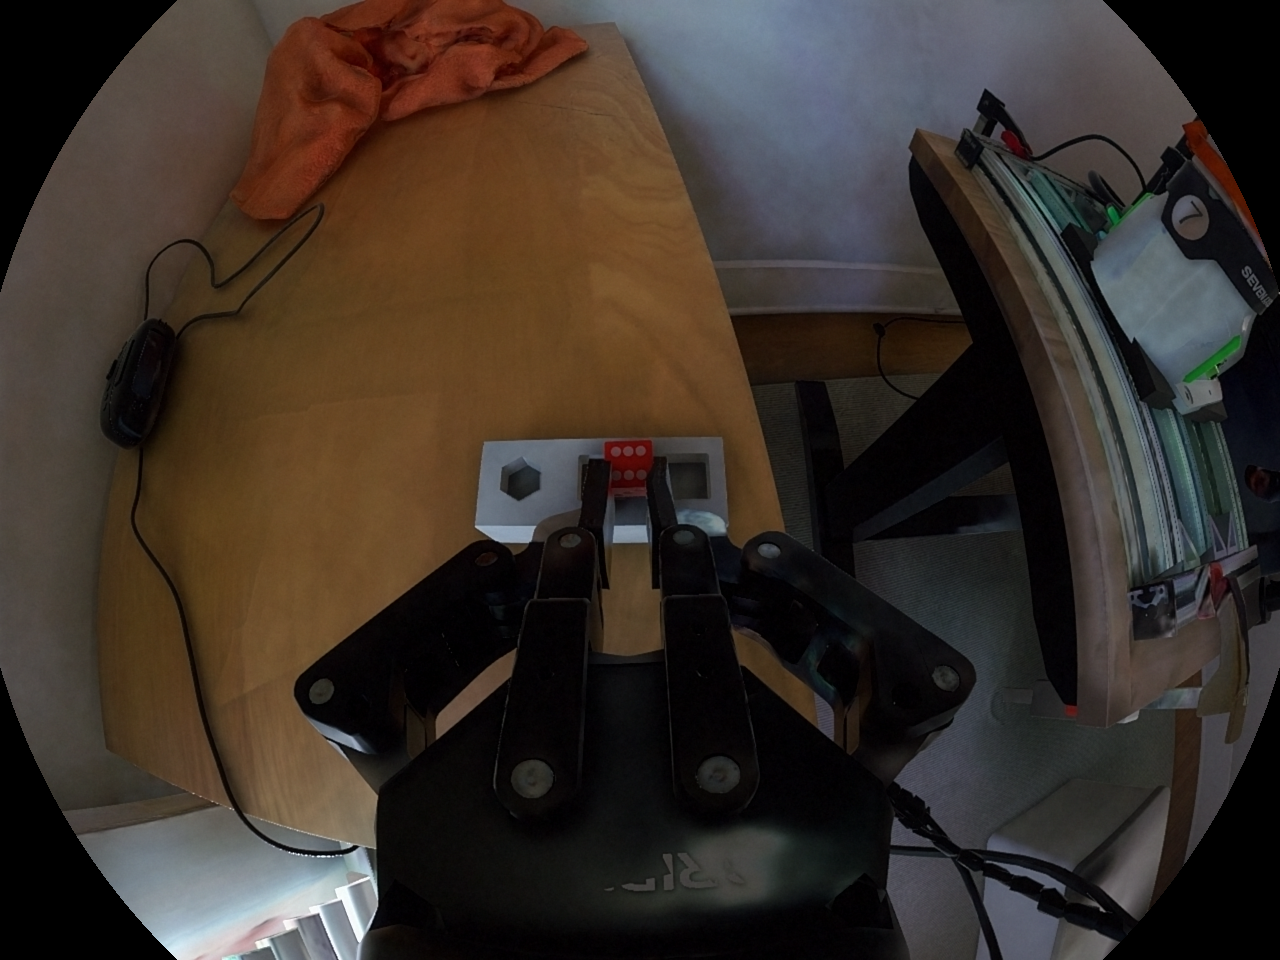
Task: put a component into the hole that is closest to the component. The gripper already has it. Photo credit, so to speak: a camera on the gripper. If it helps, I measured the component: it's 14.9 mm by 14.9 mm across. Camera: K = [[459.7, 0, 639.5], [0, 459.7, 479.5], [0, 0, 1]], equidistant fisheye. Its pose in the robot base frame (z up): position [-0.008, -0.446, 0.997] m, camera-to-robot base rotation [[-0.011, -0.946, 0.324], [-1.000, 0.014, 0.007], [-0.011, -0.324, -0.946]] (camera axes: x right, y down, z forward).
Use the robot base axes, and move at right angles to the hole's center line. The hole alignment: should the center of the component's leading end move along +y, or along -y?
+y
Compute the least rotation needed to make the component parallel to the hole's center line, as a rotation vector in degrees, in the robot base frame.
[0, 6, 0]
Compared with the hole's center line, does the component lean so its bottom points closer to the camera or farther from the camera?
farther
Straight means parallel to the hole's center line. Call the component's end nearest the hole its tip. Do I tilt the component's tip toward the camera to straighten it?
Yes.
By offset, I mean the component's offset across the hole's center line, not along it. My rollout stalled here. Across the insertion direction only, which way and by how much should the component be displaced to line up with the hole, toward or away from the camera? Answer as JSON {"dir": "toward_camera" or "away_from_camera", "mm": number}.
{"dir": "away_from_camera", "mm": 2}
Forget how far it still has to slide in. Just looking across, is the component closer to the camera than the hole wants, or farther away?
closer
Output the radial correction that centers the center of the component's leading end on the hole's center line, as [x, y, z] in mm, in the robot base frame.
[0.7, 9.9, 0.0]
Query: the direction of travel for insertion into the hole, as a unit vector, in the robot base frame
[0.00, 0.00, -1.00]
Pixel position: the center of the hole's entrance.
(601, 477)
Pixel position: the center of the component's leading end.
(630, 475)
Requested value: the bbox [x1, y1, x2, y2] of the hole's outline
[576, 454, 626, 500]
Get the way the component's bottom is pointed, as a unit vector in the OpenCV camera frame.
[0.02, 0.23, 0.97]
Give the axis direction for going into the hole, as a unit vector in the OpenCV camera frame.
[0.01, 0.32, 0.95]
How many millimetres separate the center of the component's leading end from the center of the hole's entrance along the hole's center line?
4 mm
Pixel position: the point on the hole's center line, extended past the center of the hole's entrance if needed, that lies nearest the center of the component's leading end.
(600, 473)
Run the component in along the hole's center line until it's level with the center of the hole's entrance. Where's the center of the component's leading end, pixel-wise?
(630, 478)
